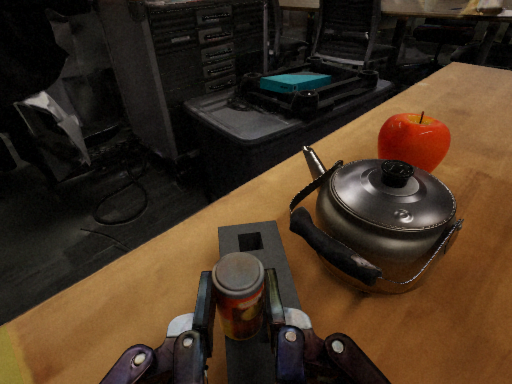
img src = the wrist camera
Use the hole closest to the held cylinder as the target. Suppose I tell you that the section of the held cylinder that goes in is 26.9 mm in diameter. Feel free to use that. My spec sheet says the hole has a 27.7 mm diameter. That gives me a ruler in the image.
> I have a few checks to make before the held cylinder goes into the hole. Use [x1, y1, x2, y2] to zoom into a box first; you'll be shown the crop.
[160, 240, 300, 380]
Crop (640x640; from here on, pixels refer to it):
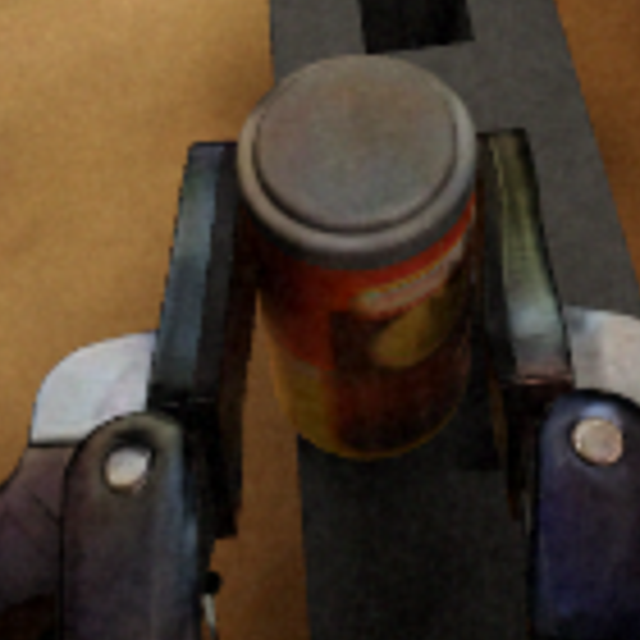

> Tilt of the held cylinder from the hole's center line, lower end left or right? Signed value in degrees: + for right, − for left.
-1

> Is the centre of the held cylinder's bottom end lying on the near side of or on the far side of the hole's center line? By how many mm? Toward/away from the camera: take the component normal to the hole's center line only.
0.6 mm to the near side

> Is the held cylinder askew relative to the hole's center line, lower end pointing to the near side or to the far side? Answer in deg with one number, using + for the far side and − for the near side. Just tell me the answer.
1

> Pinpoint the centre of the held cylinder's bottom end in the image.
(371, 362)

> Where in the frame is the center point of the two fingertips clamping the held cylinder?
(360, 186)

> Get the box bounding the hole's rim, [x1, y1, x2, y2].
[380, 282, 579, 472]

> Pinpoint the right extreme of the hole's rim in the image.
(578, 365)

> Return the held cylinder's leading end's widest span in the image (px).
199

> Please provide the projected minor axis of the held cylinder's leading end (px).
187

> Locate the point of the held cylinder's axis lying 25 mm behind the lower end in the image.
(364, 262)

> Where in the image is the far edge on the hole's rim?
(472, 281)

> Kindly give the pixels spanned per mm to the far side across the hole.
6.9

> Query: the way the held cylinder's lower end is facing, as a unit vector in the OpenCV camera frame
[0.00, 0.78, 0.63]

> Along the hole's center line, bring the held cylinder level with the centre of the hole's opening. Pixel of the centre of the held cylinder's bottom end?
(373, 382)
